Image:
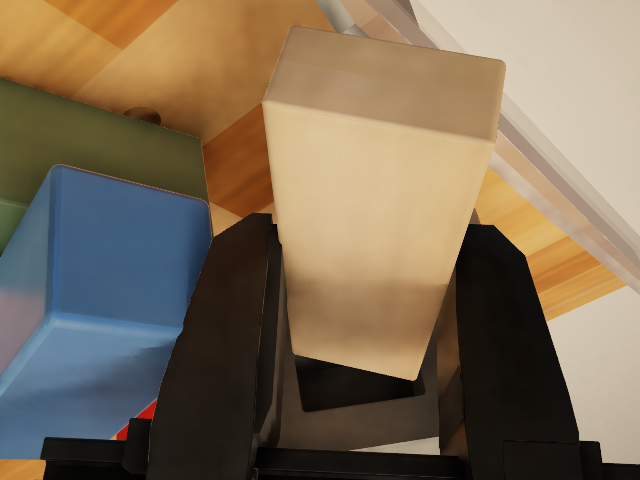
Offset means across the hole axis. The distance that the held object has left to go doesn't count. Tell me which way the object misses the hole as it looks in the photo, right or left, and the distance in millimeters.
Left, 1.1 millimeters
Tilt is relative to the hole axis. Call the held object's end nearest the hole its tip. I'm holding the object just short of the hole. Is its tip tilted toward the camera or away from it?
Away from the camera.
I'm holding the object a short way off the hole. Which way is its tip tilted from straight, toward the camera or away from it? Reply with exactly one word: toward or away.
away
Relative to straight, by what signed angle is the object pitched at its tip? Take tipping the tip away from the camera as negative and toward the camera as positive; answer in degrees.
-2.2°
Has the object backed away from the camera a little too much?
Yes
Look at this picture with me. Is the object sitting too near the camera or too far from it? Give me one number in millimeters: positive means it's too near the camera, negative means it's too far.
-3.9 mm
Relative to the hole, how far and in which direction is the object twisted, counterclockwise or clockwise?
It's twisted 22.5° clockwise.
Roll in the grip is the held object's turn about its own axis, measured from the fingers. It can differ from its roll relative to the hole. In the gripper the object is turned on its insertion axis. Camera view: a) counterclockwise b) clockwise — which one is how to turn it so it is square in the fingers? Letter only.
a
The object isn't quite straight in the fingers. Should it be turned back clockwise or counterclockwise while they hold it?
It should be turned back counterclockwise, 10.7 degrees.
